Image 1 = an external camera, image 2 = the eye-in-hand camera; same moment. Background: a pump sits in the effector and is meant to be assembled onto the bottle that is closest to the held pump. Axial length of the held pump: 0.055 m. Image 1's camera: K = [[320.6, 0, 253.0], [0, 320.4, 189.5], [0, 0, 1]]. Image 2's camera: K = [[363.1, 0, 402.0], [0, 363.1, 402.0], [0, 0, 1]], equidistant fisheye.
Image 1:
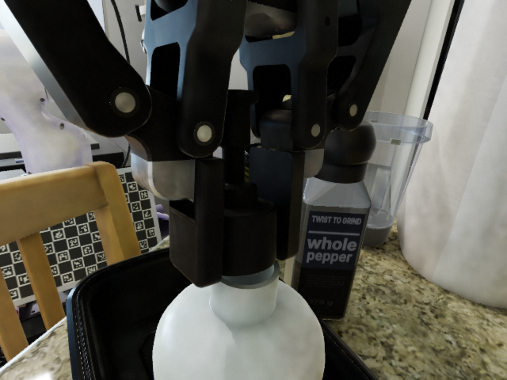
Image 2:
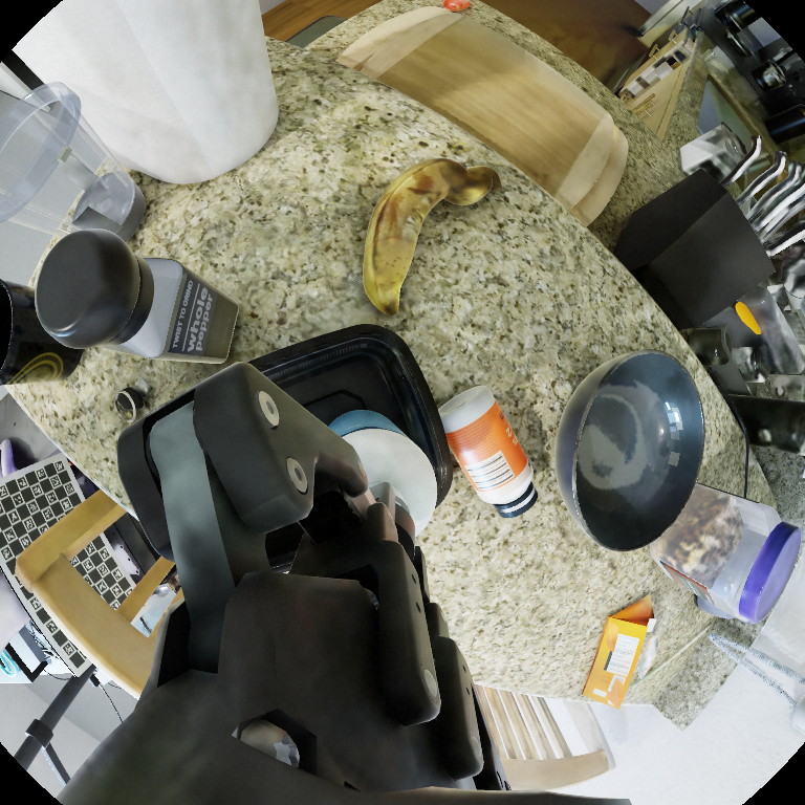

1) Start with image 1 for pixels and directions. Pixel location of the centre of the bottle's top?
[245, 265]
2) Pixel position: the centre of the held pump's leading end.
[235, 258]
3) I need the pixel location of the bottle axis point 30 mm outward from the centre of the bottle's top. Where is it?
[250, 186]
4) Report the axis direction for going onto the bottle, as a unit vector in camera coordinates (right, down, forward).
[-0.06, 0.92, 0.39]
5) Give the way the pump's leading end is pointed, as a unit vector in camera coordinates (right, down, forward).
[0.00, 0.98, 0.21]
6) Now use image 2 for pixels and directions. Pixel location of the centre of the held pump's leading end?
[382, 530]
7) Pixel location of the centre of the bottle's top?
[382, 519]
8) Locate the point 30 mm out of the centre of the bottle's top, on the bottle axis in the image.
[391, 552]
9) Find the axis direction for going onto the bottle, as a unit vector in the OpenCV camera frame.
[-0.16, -0.08, 0.98]
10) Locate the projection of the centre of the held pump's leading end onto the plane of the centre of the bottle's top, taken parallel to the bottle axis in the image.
[381, 527]
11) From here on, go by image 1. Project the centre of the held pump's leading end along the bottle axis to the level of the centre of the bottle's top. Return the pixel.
[235, 265]
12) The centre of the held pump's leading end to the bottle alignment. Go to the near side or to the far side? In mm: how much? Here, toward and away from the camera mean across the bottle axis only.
Far side, 0.4 mm
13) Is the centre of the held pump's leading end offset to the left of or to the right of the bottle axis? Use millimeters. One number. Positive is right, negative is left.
-3.6
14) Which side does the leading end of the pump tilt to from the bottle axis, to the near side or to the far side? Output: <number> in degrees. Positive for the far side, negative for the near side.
-11
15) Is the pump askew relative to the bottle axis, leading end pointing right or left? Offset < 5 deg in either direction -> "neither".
neither
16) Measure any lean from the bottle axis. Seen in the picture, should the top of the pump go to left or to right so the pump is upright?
right
